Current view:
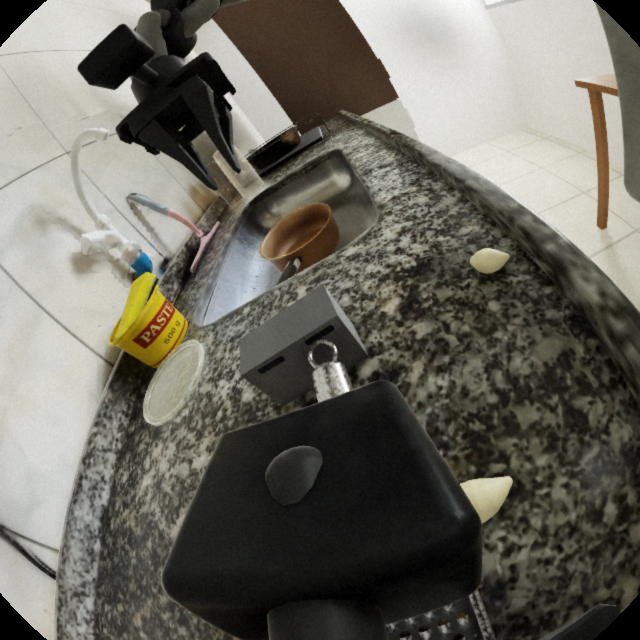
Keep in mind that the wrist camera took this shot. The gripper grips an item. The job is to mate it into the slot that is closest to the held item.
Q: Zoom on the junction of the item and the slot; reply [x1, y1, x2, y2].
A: [270, 310, 370, 410]
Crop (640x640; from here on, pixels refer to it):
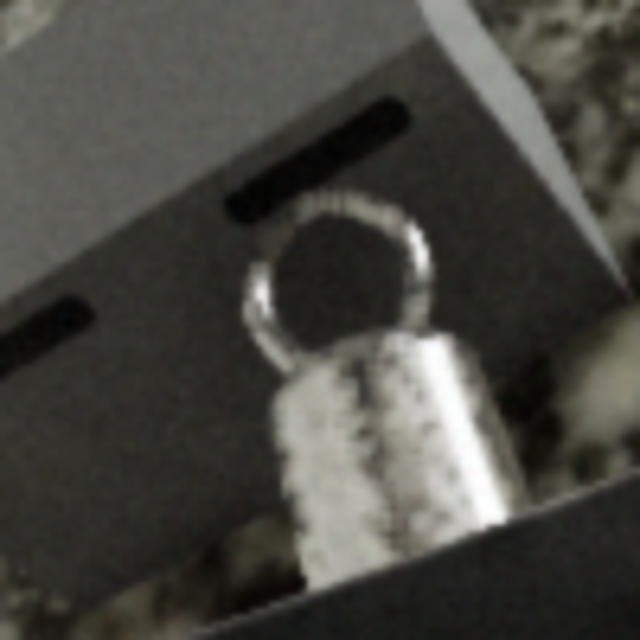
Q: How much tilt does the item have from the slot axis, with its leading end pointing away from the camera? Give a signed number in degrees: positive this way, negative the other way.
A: -6
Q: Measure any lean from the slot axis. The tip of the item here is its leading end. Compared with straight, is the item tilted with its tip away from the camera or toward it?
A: It's tilted with its tip toward the camera.
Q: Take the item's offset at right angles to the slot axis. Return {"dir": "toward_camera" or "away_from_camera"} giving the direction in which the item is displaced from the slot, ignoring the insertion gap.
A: {"dir": "away_from_camera"}
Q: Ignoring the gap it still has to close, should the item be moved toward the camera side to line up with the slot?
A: Yes
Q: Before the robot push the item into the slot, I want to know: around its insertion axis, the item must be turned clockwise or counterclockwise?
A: Counterclockwise
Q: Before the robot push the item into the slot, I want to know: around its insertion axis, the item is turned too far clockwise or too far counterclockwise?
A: Too far clockwise
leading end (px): [308, 194]
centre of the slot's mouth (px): [317, 163]
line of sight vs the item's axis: 49°
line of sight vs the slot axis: 42°
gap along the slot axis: 2 mm
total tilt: 6°
